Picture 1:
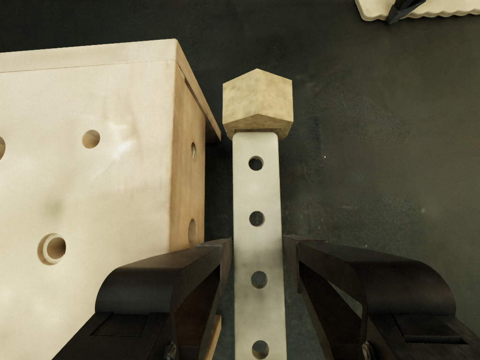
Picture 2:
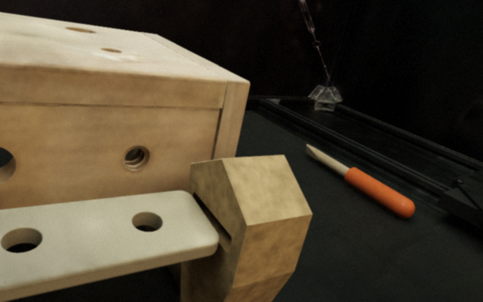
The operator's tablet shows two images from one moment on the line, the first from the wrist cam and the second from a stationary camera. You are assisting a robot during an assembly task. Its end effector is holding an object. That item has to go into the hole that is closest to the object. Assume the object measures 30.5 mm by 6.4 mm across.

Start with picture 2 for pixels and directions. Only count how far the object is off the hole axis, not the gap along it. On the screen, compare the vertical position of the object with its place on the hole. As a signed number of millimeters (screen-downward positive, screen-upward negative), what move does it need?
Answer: +1 mm
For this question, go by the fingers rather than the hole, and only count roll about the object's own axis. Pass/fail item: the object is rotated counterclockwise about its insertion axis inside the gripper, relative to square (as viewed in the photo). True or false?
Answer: False
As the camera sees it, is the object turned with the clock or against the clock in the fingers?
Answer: with
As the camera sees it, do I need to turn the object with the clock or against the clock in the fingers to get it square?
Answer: against
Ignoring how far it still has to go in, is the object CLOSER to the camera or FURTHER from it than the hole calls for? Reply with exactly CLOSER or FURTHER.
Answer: FURTHER
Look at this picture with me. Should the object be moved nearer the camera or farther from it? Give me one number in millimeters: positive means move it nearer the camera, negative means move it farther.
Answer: +2 mm
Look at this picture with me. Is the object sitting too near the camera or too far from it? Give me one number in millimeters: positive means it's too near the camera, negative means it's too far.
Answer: -2 mm
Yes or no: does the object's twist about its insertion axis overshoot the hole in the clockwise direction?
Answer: Yes
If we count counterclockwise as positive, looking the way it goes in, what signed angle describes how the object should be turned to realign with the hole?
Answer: 6°
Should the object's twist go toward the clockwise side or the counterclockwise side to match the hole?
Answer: counterclockwise
